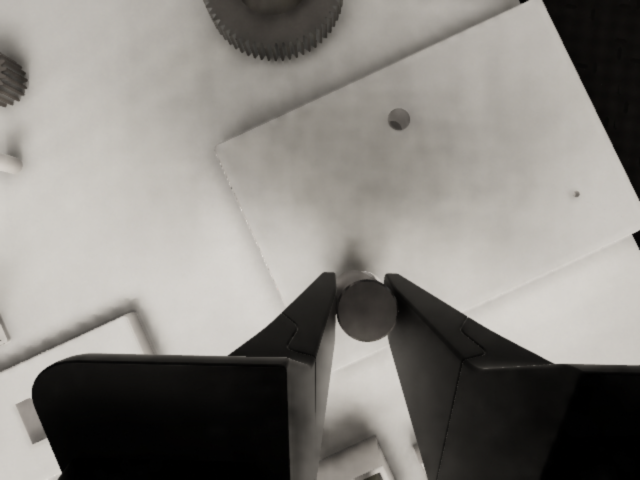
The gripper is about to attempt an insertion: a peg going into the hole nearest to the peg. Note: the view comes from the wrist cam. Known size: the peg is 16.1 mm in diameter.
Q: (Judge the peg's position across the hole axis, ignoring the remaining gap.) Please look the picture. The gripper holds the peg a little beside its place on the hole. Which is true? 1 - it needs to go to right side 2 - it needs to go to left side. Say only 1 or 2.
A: 1
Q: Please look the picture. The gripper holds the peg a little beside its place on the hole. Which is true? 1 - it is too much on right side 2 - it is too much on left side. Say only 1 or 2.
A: 2
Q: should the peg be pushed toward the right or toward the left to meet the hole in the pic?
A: toward the right
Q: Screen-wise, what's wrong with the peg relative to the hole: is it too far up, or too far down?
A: It's too far up on the screen.
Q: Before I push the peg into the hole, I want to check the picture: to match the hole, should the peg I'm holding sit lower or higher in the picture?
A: lower
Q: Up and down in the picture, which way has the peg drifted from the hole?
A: Up
